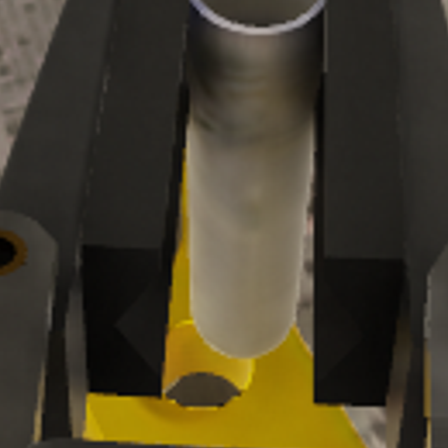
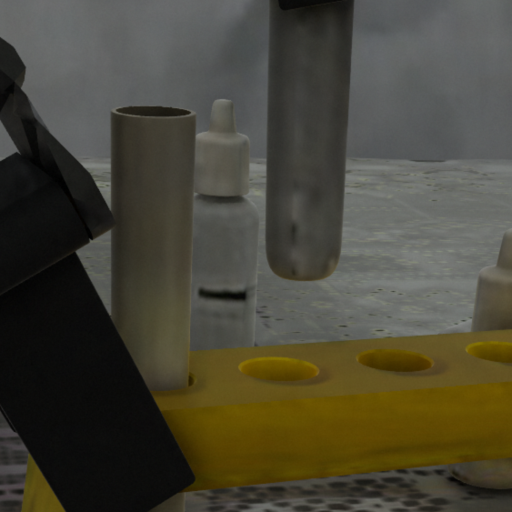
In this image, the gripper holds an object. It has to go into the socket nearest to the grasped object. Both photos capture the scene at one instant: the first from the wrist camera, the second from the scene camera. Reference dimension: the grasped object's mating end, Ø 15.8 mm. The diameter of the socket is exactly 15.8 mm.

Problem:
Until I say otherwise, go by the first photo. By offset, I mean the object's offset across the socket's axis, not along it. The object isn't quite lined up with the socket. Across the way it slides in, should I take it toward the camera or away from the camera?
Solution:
away
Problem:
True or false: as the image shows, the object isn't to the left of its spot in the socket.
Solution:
True
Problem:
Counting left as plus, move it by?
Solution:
6.4 mm
